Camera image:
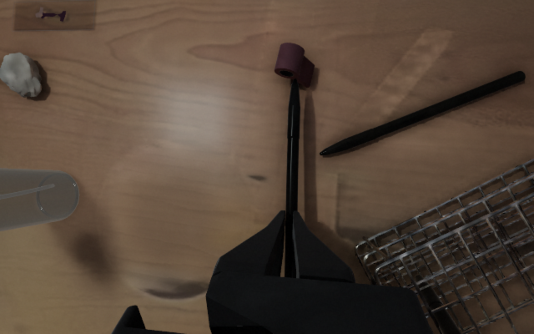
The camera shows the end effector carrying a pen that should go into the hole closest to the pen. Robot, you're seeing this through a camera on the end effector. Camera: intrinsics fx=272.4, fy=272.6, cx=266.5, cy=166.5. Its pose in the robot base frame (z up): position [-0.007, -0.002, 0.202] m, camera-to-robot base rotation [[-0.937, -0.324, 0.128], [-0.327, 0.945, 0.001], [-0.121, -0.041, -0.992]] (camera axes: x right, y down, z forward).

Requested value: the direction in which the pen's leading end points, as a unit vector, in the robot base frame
[0.30, -0.95, -0.07]
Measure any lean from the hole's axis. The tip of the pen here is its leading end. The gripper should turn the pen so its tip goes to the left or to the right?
So the tip goes to the right.
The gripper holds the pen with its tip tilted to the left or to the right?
The tip is tilted to the left.
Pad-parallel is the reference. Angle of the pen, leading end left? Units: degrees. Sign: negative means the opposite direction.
+1.1
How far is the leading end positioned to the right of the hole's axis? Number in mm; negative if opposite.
+6.6
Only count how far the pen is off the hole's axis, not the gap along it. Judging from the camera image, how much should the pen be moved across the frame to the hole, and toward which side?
6.6 mm toward the left
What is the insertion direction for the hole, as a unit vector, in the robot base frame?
[0.10, -1.00, 0.00]
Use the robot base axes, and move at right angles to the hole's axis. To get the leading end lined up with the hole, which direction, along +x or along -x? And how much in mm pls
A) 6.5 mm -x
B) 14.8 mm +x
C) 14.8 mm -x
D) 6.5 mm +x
D
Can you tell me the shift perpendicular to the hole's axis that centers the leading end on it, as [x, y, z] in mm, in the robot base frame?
[6.5, 0.6, 1.2]
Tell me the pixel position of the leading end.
(295, 79)
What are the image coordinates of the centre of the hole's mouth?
(286, 73)
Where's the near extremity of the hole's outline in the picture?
(286, 71)
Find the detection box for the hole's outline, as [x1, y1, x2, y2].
[279, 70, 293, 76]
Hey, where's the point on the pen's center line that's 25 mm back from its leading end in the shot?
(294, 114)
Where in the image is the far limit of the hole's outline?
(285, 76)
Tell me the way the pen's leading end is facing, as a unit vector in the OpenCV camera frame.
[0.03, -0.99, 0.11]
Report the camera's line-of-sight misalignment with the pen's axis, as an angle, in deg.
66.0 degrees
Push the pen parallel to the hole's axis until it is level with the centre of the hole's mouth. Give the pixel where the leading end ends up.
(295, 76)
